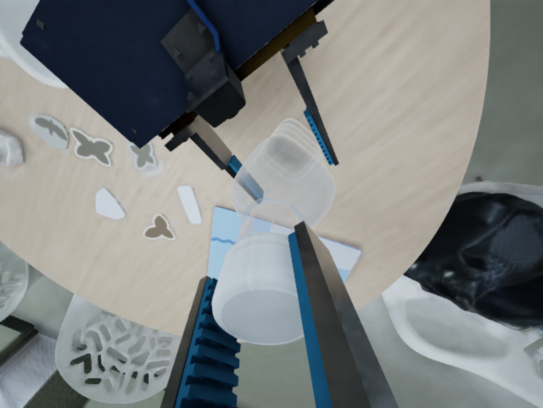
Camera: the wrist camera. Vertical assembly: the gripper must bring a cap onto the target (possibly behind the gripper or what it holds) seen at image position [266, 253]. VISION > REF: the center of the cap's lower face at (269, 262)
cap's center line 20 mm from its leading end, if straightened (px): (258, 312)
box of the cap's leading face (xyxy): [227, 229, 310, 289]
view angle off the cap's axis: 46°
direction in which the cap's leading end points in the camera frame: [0.03, -0.48, 0.88]
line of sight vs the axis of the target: 43°
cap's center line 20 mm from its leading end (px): (266, 313)
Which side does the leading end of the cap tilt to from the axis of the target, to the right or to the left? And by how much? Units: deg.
left, 7°
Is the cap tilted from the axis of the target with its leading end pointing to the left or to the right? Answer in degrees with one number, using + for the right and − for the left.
-7
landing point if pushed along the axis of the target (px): (270, 253)
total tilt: 7°
